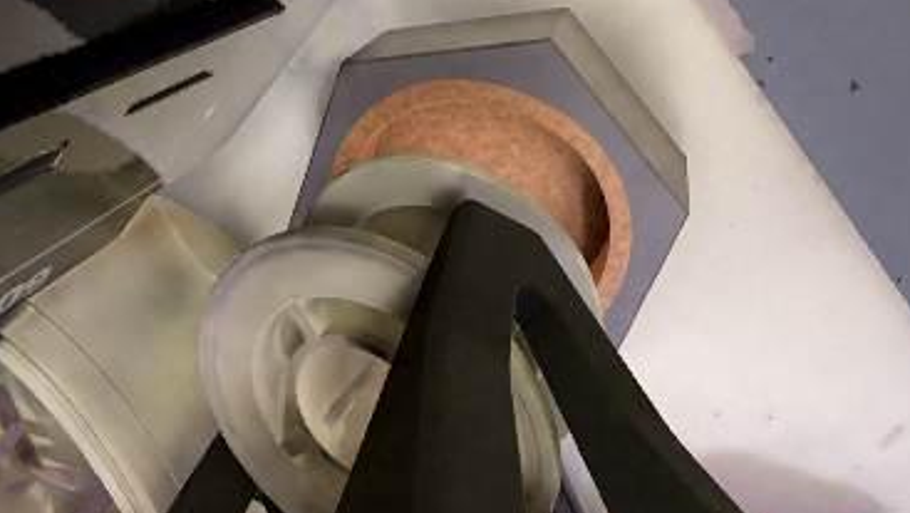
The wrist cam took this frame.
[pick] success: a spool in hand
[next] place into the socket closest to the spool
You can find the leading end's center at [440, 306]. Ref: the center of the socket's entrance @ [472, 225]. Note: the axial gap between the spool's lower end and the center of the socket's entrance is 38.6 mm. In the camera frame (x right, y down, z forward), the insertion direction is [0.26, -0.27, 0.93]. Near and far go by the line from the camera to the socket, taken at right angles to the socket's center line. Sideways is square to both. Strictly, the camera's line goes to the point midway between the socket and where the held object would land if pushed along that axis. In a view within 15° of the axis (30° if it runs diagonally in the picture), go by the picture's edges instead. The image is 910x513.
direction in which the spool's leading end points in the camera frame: [0.42, -0.25, 0.87]
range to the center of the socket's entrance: 18.9 cm
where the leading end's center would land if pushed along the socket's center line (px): [484, 214]

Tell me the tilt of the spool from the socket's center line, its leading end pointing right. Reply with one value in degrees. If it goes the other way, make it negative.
+9.2

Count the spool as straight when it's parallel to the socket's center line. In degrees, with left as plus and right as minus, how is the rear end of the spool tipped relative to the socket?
+9.2°

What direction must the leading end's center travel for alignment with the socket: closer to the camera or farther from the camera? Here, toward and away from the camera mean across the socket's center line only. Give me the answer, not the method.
farther

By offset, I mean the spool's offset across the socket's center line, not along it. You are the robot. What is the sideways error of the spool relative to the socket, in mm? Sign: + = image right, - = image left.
+1 mm

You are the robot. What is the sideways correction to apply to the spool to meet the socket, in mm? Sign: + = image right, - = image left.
-1 mm
